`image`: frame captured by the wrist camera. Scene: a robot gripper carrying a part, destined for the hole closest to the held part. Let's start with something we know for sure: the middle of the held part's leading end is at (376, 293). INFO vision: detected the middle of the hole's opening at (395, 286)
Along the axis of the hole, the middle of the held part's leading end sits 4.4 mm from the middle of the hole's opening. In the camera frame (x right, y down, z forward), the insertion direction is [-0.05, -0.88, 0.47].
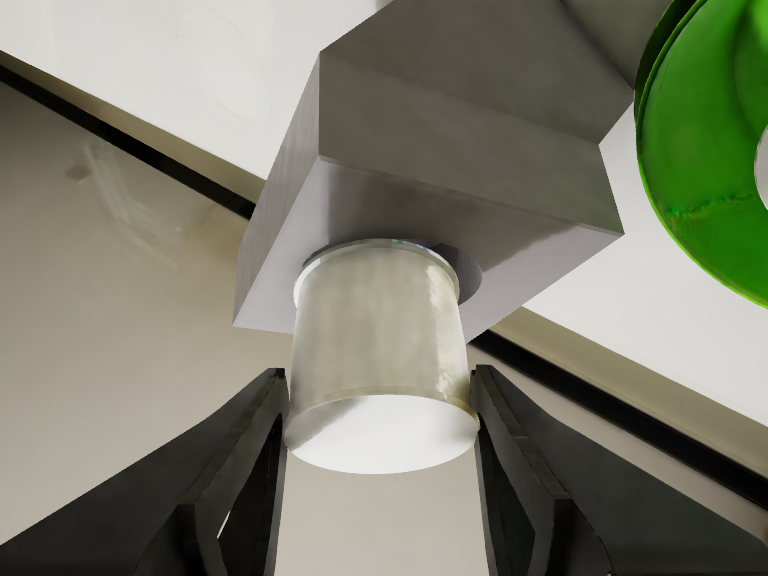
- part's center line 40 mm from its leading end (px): (380, 418)
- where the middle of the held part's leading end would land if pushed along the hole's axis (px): (376, 280)
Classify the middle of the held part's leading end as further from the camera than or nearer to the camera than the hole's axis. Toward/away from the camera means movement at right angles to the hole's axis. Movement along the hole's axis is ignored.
nearer
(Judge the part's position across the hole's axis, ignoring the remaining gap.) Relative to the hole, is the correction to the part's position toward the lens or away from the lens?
Away from the lens
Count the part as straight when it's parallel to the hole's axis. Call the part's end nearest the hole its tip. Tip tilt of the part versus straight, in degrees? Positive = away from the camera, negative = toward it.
+10.0°
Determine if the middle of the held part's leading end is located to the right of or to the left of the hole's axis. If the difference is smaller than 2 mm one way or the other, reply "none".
left
